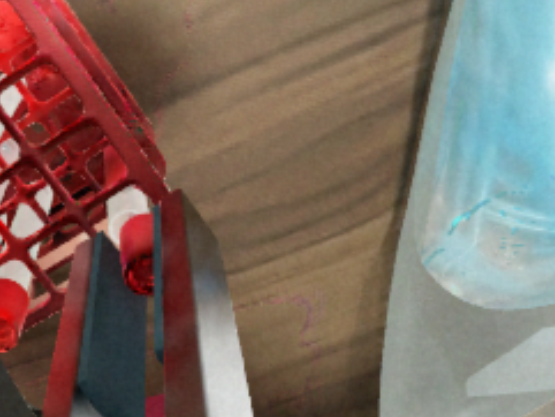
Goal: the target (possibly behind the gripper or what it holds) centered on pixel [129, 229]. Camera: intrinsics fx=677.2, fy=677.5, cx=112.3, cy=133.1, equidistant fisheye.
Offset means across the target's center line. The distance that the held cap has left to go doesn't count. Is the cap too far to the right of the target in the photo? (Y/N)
Y
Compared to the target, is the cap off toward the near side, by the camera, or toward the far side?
Toward the far side, 1.1 mm.
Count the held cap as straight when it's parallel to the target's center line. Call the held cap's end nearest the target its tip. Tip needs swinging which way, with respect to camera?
Away from the camera.
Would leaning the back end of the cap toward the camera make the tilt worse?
No
